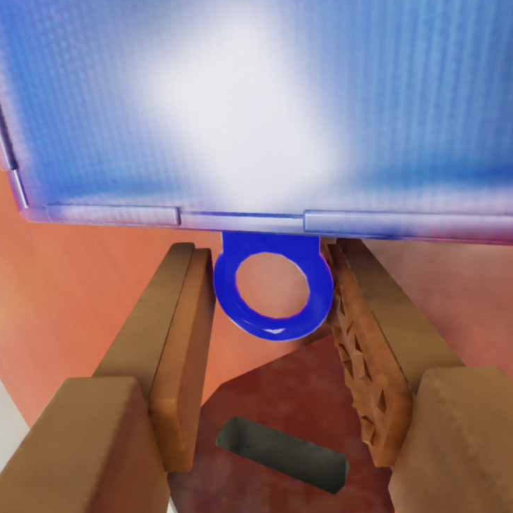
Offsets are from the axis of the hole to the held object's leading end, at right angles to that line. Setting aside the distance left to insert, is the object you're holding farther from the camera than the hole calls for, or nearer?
Farther
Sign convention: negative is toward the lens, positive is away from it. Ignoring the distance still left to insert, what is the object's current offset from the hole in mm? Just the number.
4.2
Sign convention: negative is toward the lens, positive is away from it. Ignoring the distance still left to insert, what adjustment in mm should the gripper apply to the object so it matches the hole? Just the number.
-4.2
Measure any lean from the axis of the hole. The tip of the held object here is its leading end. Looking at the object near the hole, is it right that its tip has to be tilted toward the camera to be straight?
Yes
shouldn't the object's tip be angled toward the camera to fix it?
yes
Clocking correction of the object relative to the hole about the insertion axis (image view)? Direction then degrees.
CW 9 deg
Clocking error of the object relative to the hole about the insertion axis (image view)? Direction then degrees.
CCW 9 deg
